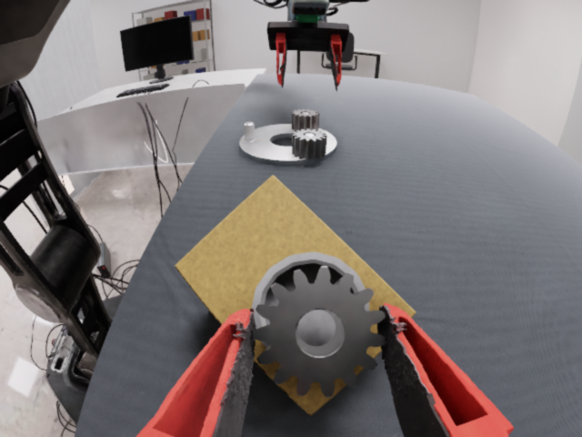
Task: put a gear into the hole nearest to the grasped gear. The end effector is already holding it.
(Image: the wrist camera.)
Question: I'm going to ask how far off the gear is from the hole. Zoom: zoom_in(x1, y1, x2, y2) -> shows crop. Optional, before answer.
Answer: zoom_in(180, 200, 410, 430)
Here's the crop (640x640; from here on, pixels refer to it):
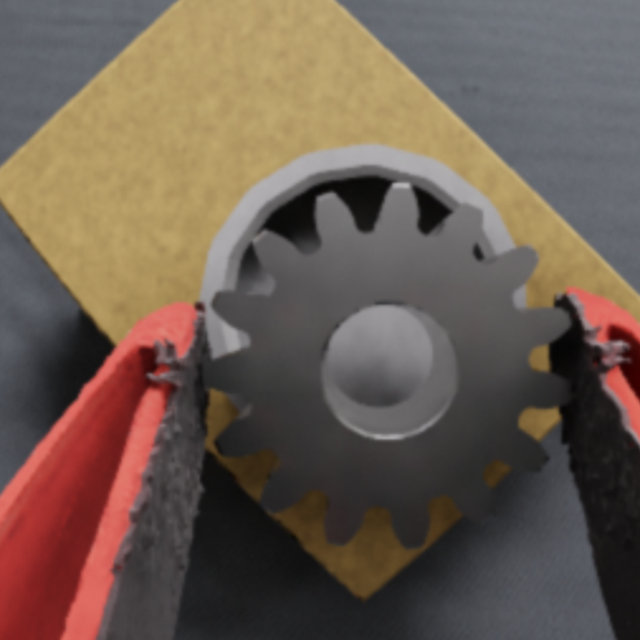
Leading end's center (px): (379, 356)
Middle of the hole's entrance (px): (363, 307)
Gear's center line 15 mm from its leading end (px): (385, 363)
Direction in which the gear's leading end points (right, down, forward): [0.05, 0.32, 0.95]

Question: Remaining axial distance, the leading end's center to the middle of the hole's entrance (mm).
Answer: Can't tell exactly from nearly end-on: about 2 to 15 mm. A look from the side would help.
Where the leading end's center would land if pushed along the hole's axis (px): (379, 351)

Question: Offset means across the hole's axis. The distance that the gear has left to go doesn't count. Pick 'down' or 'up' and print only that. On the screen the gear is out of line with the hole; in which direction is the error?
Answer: down

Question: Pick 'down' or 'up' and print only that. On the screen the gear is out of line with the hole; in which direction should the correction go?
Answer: up

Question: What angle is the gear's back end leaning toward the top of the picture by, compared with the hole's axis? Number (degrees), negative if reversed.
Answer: 1.4
